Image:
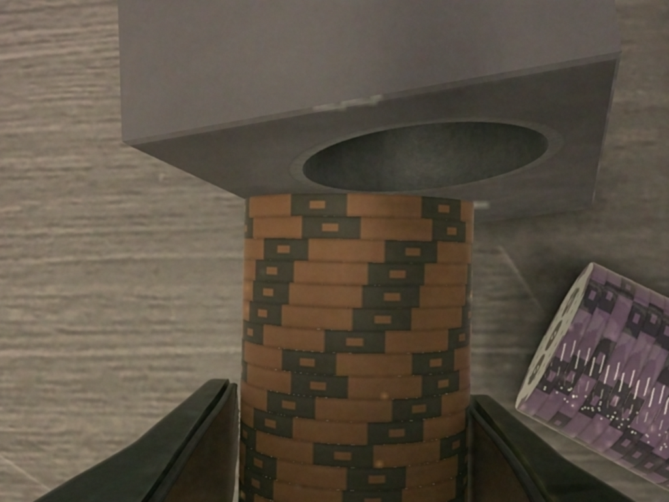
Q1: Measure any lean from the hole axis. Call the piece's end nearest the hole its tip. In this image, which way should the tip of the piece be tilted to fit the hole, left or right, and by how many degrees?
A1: Left, 6 degrees

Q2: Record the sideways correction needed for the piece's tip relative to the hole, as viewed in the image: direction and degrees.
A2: Left, 6°

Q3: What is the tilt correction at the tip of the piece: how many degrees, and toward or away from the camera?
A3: 8° away from the camera

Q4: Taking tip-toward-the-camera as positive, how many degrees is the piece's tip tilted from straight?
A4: 8 degrees

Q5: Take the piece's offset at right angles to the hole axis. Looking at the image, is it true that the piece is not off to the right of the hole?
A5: Yes

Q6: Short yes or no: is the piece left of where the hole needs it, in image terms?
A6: Yes

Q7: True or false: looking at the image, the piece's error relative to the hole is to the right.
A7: False

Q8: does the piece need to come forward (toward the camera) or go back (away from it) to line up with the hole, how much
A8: back, 3.2 mm

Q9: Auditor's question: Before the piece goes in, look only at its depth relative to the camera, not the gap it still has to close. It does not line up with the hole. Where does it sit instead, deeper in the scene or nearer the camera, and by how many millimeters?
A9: Nearer the camera, 3.2 mm
